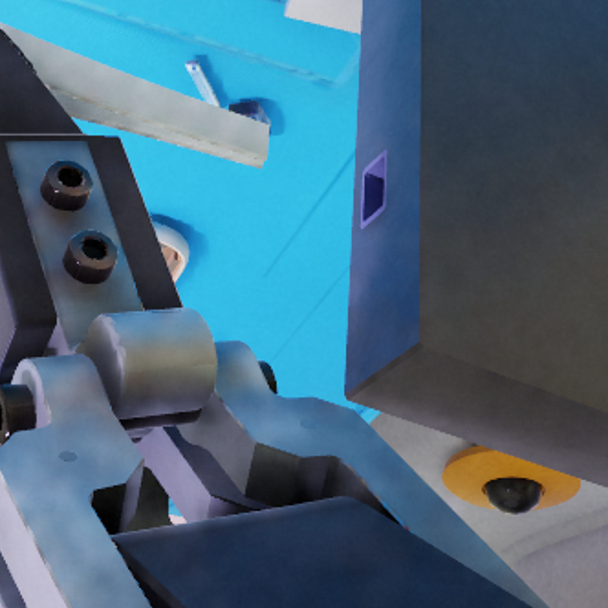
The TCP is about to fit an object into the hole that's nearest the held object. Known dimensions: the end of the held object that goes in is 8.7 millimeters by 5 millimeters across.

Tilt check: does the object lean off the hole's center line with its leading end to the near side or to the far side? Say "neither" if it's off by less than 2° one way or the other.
Near side
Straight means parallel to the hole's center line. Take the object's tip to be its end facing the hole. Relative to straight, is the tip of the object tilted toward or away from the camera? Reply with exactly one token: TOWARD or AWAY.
TOWARD
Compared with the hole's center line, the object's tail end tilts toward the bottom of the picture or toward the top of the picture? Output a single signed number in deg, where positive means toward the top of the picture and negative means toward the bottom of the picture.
-4
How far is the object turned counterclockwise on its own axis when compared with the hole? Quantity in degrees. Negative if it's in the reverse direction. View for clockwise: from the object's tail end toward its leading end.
10
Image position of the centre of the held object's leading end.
[265, 146]
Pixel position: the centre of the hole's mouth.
[373, 188]
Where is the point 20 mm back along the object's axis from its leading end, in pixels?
[135, 105]
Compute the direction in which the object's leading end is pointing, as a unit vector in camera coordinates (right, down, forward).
[0.94, 0.30, 0.19]
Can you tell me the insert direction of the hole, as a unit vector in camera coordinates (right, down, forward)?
[0.89, 0.34, 0.31]
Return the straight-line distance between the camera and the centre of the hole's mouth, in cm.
18.9 cm
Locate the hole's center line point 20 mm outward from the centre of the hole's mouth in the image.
[257, 142]
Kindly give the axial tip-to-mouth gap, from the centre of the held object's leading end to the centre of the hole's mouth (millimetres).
18.8 mm
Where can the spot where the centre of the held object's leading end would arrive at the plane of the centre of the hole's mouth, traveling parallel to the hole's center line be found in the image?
[373, 190]
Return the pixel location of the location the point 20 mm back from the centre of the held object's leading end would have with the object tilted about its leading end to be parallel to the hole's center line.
[141, 97]
